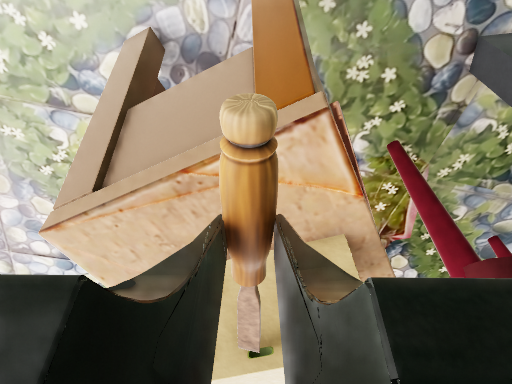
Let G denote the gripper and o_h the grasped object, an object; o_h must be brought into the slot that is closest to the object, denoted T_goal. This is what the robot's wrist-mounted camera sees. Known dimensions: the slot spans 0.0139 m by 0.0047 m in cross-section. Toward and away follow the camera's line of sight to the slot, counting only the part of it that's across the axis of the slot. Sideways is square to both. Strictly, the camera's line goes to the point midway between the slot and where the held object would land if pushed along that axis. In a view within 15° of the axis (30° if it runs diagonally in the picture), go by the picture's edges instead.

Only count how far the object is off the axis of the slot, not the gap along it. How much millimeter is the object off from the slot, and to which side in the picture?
5 mm to the left
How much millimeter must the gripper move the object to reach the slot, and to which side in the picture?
5 mm to the right
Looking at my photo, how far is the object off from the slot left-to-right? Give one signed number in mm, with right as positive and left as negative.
-5 mm
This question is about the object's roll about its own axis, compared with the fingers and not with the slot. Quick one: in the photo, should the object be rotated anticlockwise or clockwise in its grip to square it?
It should be rotated anticlockwise in its grip.
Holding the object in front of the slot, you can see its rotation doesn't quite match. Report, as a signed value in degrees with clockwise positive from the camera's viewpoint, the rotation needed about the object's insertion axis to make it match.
-17 degrees
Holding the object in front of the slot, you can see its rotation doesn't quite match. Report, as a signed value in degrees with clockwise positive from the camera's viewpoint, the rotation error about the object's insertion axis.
+17 degrees
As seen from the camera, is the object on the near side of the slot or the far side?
far
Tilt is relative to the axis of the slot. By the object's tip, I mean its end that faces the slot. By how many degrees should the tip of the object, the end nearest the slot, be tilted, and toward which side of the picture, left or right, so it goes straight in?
14° to the right
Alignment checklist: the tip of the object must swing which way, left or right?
right
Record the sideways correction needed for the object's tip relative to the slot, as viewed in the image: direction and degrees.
Right, 14°
